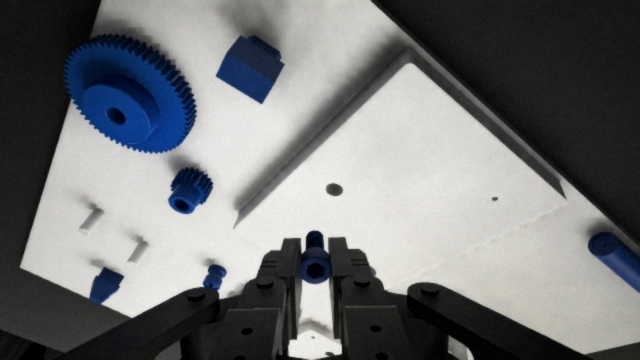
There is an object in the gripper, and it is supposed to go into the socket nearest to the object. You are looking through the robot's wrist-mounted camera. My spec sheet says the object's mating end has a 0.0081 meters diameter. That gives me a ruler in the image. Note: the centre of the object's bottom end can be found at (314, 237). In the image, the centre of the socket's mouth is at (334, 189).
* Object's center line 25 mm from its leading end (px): (315, 266)
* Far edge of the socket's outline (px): (332, 195)
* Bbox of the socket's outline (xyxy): [325, 183, 342, 196]
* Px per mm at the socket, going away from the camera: 1.4
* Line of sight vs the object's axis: 27°
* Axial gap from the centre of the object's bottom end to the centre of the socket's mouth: 33 mm
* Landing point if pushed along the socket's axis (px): (325, 188)
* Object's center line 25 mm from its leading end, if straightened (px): (303, 285)
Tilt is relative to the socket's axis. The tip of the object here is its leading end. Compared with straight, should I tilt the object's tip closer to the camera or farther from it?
Closer to the camera.
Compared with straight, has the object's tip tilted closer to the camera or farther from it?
Farther from the camera.
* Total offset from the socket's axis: 4 mm
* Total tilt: 27°
